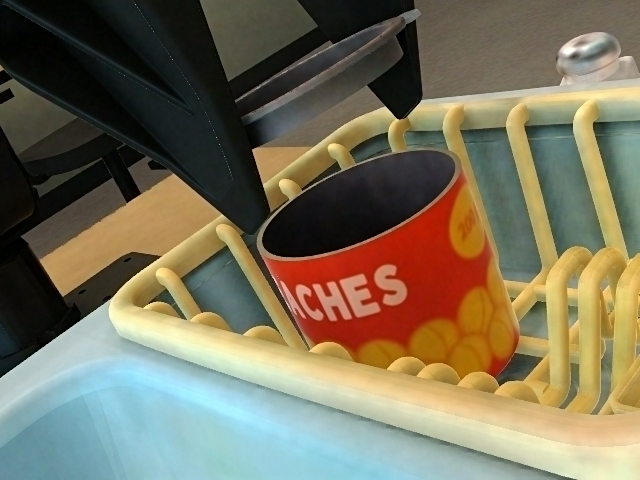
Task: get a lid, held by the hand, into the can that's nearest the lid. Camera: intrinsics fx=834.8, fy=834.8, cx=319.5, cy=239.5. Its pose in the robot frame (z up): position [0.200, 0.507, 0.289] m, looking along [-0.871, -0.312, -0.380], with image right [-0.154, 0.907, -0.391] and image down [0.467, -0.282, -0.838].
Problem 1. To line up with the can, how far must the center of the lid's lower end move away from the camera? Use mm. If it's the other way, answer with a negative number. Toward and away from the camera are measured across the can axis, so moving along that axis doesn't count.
-2.5
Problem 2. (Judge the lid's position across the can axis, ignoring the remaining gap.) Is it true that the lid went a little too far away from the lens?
Yes
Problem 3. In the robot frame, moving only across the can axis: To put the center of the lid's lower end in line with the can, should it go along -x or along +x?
+x
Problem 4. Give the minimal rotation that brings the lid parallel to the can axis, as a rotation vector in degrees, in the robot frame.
[-7, 5, 0]
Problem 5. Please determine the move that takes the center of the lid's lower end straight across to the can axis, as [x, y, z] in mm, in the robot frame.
[1.9, 2.2, 0.0]
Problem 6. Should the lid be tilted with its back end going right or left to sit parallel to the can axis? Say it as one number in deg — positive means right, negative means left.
5
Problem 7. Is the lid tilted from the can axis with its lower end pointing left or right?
right
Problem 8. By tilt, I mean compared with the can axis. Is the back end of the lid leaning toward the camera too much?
No
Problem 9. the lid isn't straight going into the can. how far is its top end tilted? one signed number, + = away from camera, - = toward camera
+7°
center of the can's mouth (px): (357, 201)
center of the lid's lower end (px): (308, 104)
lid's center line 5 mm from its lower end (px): (299, 88)
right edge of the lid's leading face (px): (402, 51)
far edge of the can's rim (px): (343, 170)
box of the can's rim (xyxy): [262, 150, 455, 259]
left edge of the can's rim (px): (261, 243)
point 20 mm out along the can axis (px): (329, 138)
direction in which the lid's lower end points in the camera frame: [0.48, 0.83, 0.27]
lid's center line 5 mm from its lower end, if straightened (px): (301, 88)
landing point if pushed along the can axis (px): (350, 200)
